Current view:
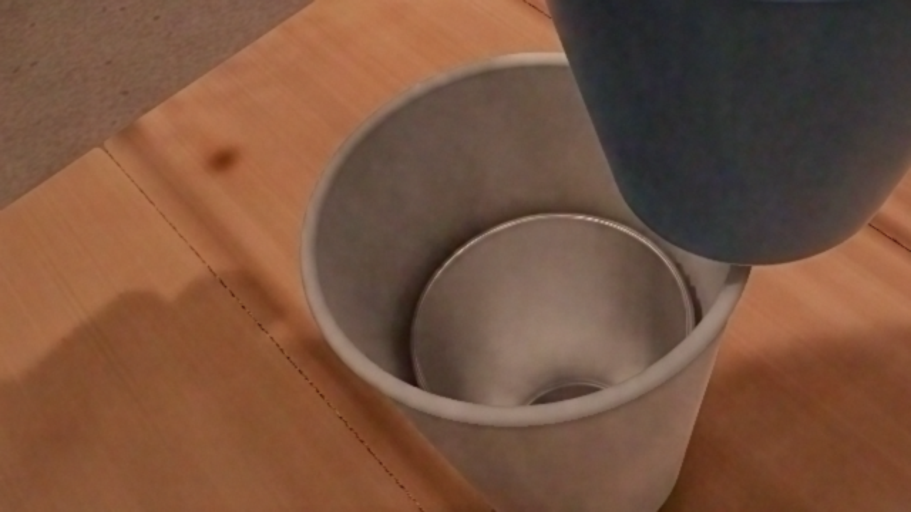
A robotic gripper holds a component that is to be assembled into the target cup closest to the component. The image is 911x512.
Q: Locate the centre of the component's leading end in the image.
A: (748, 158)
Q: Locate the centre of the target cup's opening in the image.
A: (517, 212)
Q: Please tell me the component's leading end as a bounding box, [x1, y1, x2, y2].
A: [615, 60, 889, 269]
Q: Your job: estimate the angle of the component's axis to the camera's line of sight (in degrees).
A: 39°
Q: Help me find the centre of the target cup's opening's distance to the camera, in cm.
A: 20.9 cm
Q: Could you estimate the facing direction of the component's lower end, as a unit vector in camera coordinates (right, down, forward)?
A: [0.16, 0.55, 0.82]
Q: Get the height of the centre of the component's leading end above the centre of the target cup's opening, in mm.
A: 4.8 mm
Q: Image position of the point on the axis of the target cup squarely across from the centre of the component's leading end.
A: (513, 198)
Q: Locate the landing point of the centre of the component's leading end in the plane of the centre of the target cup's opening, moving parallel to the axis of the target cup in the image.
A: (747, 174)
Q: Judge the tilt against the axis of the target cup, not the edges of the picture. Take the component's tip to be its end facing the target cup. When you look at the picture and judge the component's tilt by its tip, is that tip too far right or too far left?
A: The tip is too far left.
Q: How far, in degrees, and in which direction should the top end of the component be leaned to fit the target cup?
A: 3° to the left
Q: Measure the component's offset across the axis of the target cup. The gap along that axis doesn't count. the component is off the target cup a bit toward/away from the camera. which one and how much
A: away, 2.0 mm
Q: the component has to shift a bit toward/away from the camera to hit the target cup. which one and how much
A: toward, 2.0 mm
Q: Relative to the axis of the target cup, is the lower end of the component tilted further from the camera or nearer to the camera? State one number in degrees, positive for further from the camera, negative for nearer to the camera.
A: 2
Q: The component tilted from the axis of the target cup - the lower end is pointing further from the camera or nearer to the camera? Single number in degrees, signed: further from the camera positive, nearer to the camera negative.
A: 2
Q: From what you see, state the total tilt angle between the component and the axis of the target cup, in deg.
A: 4°
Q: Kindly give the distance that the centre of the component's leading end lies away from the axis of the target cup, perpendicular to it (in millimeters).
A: 45.4 mm
